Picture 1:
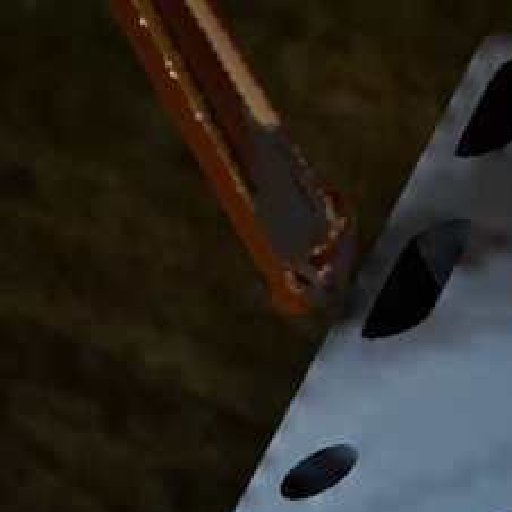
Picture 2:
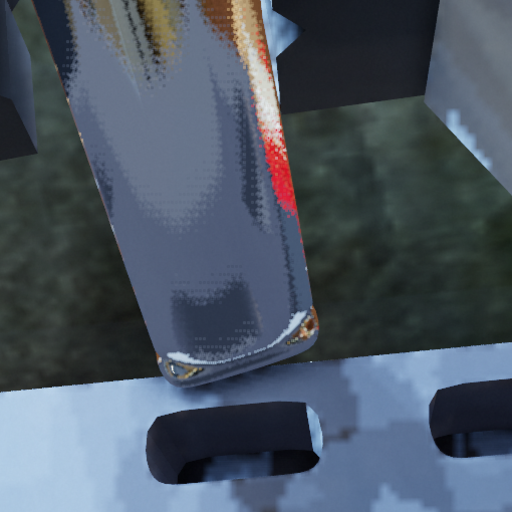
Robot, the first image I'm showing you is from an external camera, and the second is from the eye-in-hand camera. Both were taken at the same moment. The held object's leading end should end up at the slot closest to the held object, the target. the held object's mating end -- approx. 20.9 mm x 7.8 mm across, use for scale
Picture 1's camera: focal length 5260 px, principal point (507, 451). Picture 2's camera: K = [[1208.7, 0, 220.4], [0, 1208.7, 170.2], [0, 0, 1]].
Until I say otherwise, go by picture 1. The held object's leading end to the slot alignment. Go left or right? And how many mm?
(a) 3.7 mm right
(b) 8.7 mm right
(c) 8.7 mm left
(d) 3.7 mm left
b

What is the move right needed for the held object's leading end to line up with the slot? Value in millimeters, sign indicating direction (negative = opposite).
8.7

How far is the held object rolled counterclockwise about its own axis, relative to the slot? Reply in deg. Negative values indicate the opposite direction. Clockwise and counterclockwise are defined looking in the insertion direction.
12

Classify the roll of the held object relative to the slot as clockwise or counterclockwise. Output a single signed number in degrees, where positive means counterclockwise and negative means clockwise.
12

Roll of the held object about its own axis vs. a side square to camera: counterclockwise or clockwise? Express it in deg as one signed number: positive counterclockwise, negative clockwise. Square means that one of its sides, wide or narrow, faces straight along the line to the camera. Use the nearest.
-21

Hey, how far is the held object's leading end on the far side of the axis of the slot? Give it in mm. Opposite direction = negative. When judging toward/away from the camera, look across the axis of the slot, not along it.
8.0

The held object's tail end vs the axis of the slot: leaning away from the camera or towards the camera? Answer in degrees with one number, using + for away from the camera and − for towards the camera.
1

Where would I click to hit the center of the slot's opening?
(418, 278)

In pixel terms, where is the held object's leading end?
(327, 278)

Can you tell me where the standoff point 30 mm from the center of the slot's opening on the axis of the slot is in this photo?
(292, 59)

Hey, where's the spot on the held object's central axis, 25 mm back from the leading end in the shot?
(222, 97)

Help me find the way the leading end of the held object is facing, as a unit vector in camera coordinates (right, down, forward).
[0.44, 0.78, 0.44]

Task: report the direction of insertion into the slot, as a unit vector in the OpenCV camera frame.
[0.44, 0.77, 0.45]

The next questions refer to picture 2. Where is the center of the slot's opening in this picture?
(233, 441)

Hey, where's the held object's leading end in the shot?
(240, 346)

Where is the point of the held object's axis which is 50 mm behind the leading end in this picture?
(198, 184)

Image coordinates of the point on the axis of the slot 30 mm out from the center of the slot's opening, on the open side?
(206, 377)

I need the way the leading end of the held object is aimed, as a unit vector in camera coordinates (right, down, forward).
[0.09, 0.43, 0.90]

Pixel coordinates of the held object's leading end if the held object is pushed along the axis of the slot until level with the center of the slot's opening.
(241, 350)

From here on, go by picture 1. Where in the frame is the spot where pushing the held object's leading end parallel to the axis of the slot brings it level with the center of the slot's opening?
(335, 291)

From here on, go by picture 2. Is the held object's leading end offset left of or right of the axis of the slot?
Right

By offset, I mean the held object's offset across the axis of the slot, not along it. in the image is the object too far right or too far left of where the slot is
too far right
